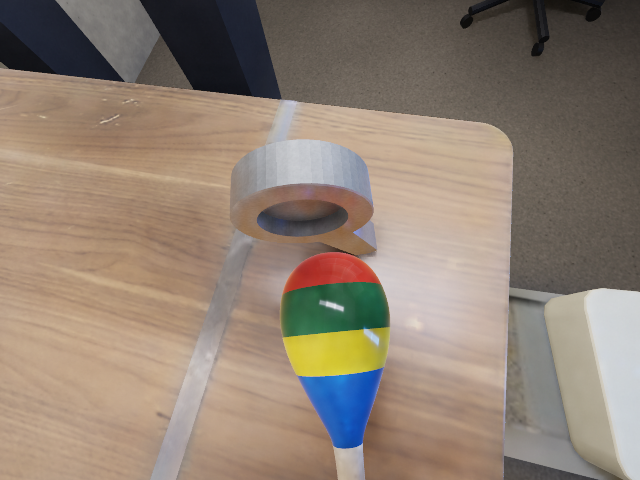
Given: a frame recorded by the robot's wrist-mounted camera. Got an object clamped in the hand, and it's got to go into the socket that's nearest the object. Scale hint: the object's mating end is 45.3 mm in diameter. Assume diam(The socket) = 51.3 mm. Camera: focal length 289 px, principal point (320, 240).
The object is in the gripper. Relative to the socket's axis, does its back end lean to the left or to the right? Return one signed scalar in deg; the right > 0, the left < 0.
1.1

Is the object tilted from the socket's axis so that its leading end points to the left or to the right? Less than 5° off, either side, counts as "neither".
neither

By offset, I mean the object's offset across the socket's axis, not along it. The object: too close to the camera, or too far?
Too far

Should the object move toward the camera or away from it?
toward
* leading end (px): (328, 255)
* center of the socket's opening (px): (303, 220)
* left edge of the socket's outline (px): (257, 223)
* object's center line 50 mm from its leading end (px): (338, 350)
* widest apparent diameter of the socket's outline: 91 px
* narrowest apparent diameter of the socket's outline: 37 px
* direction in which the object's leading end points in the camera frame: [-0.09, -0.94, 0.32]
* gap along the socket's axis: 20.2 mm
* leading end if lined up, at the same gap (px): (305, 254)
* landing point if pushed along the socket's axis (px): (325, 222)
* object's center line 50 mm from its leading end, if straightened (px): (336, 351)
